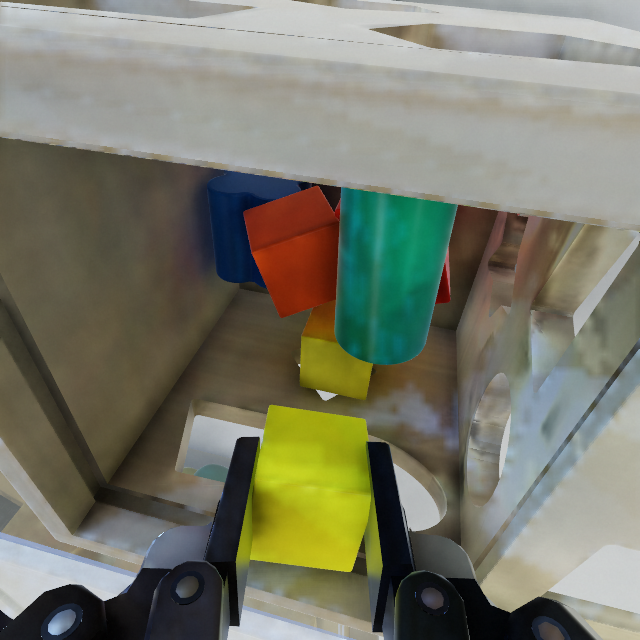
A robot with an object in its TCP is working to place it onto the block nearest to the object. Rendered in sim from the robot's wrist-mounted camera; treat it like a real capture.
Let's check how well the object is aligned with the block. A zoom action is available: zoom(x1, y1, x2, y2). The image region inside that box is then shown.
zoom(120, 260, 460, 600)
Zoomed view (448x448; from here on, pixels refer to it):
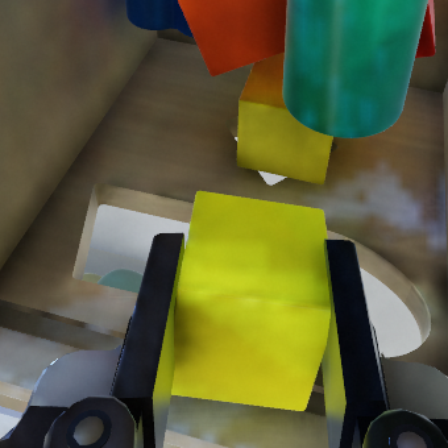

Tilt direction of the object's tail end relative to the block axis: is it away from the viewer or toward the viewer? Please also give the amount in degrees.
Toward, 16 degrees

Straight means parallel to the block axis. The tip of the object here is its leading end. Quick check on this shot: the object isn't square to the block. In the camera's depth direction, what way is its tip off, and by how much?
Away from the camera, 16°

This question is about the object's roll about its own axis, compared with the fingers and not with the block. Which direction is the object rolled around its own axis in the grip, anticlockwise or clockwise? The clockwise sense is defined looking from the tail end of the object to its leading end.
Clockwise

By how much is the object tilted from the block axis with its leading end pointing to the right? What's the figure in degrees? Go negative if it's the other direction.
-9

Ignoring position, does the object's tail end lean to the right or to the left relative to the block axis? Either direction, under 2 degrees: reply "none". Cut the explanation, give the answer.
Right

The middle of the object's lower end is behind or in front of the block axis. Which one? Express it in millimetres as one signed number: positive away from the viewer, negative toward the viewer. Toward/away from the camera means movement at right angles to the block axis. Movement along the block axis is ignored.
-5

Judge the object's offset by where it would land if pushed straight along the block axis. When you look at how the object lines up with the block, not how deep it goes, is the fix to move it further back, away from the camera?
Yes

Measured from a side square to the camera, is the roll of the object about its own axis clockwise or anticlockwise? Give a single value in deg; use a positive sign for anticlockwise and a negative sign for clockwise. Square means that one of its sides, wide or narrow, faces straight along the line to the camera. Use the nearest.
-7

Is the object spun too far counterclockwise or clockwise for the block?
Clockwise

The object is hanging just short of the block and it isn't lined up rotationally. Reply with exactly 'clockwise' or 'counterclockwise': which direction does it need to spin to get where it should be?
counterclockwise
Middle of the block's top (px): (282, 145)
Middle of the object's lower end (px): (250, 247)
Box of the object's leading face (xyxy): [182, 188, 324, 300]
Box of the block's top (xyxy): [235, 99, 337, 186]
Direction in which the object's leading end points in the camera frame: [0.01, -0.43, 0.90]
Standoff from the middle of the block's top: 40 mm
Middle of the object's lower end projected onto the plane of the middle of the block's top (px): (283, 132)
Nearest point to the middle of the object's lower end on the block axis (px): (250, 259)
